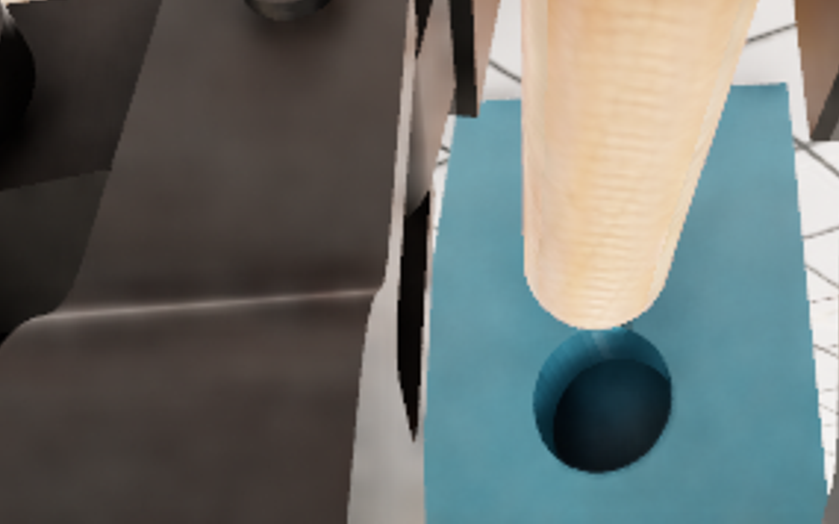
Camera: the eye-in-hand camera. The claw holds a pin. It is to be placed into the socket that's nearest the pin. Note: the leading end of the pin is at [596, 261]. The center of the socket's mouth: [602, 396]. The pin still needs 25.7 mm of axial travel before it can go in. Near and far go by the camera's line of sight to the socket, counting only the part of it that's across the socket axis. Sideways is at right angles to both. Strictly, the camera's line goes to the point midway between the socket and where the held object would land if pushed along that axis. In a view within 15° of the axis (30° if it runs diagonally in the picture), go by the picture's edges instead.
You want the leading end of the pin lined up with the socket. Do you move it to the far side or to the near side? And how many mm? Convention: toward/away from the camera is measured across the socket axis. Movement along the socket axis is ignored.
Near side, 12.9 mm
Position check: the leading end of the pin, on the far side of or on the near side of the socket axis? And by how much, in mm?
Far side, 12.9 mm
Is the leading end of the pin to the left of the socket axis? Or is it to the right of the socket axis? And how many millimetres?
Right, 8.8 mm
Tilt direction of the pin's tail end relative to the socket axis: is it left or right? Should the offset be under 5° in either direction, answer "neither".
Right
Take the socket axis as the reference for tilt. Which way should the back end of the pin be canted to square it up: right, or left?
It should be canted left.
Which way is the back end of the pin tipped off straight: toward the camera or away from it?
The back end is tipped toward the camera.
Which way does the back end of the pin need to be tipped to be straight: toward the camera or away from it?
The back end needs to be tipped away from the camera.
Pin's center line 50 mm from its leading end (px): [619, 130]
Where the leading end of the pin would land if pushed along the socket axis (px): [616, 312]
